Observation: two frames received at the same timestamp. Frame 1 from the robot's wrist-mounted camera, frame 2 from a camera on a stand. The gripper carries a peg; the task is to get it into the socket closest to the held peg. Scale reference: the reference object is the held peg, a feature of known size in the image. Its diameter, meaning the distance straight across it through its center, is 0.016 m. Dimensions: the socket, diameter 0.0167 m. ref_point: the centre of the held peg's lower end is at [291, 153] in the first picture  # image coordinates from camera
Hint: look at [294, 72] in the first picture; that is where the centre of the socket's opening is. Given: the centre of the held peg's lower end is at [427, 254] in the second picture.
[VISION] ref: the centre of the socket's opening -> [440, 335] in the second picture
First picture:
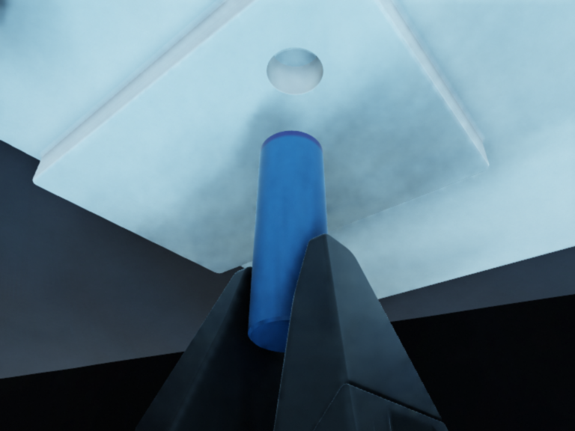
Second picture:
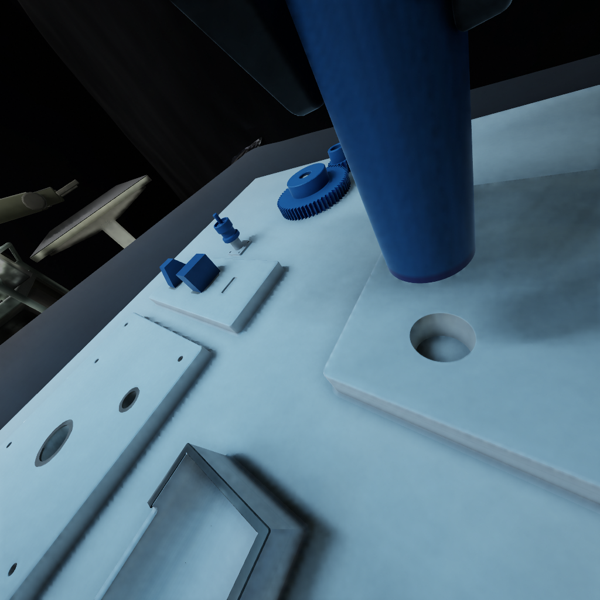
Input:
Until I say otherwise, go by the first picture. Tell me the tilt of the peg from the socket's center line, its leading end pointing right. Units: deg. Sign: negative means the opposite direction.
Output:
-1
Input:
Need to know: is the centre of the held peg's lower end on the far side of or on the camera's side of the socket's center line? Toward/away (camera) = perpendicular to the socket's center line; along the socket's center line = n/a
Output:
camera's side
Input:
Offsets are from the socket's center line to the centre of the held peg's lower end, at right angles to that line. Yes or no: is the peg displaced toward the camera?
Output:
Yes
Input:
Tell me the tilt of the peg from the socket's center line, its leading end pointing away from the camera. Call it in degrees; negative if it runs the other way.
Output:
5
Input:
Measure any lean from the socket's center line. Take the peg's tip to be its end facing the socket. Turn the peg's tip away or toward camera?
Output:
toward
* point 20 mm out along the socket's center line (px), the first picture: [294, 120]
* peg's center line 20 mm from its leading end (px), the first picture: [291, 215]
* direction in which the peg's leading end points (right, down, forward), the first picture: [0.01, -0.78, 0.62]
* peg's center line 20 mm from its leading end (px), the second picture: [407, 161]
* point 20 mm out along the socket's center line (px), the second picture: [437, 292]
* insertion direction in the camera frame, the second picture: [0.42, 0.63, 0.65]
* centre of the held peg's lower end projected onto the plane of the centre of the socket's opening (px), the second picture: [436, 340]
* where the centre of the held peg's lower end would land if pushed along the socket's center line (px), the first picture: [292, 67]
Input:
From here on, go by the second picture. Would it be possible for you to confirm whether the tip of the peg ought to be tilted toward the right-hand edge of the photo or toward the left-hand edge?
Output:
It ought to be tilted toward the left-hand edge.
